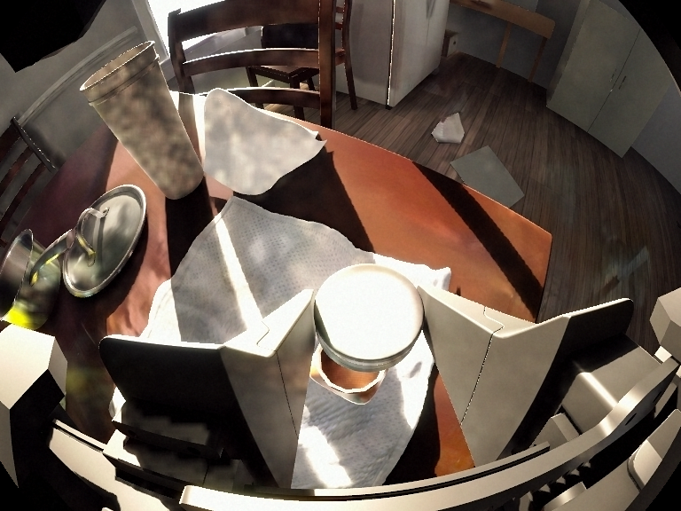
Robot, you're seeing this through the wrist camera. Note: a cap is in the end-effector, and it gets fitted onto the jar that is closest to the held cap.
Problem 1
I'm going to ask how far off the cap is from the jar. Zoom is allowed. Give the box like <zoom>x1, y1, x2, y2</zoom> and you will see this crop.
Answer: <zoom>270, 240, 470, 440</zoom>
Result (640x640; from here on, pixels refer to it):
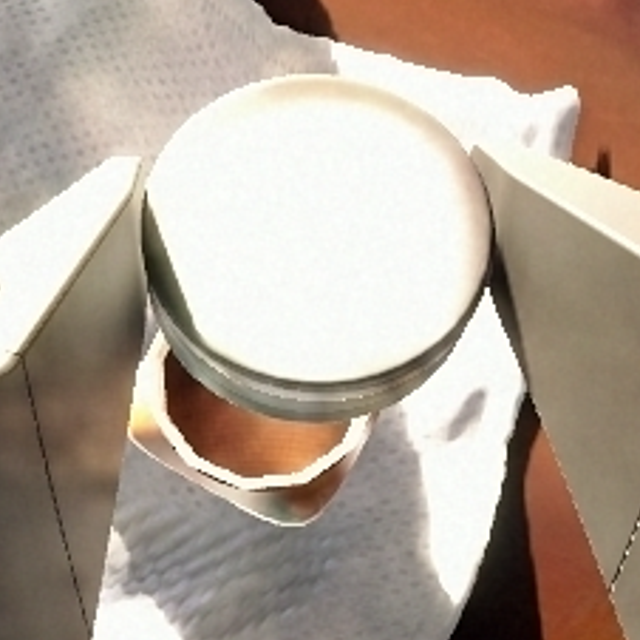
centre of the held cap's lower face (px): (312, 263)
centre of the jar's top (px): (263, 373)
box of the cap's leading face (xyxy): [146, 126, 475, 423]
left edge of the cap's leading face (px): (146, 262)
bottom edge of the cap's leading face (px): (319, 424)
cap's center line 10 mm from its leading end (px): (318, 227)
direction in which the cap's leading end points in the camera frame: [0.01, 0.63, 0.78]
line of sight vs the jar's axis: 6.4°
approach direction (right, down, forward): [0.04, 0.46, 0.89]
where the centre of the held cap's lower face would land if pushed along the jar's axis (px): (303, 303)
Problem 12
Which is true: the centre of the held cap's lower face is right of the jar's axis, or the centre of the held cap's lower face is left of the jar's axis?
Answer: right
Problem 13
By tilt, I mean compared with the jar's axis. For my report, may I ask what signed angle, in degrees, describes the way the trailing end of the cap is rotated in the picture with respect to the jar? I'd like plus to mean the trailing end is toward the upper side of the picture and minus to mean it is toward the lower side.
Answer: +11.3°
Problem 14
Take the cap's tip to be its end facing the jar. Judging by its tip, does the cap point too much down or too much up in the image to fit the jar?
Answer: down
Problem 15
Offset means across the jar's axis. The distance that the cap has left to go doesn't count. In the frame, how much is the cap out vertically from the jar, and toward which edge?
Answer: 11 mm, toward the top edge
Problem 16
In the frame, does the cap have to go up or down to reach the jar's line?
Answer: It has to go down in the frame.
